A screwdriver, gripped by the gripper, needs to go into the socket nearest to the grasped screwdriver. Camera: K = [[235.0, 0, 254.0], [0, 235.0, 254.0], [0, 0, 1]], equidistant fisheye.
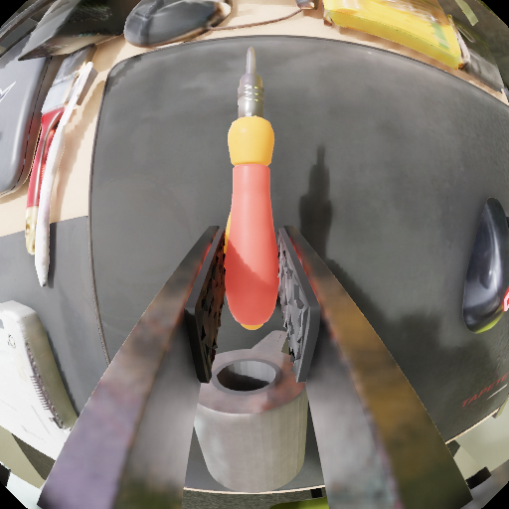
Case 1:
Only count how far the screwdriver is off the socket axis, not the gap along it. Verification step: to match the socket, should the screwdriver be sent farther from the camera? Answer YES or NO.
NO
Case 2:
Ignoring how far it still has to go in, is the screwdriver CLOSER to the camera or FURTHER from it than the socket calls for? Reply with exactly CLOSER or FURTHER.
FURTHER
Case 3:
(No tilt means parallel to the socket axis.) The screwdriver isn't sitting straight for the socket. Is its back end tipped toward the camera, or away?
Toward
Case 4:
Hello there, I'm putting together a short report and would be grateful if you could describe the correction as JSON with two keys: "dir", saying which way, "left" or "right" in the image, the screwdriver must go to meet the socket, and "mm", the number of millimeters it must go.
{"dir": "left", "mm": 4.3}
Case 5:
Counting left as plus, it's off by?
-4.3 mm
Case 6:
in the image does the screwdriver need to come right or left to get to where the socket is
left
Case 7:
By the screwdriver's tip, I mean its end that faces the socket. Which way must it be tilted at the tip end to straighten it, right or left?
right
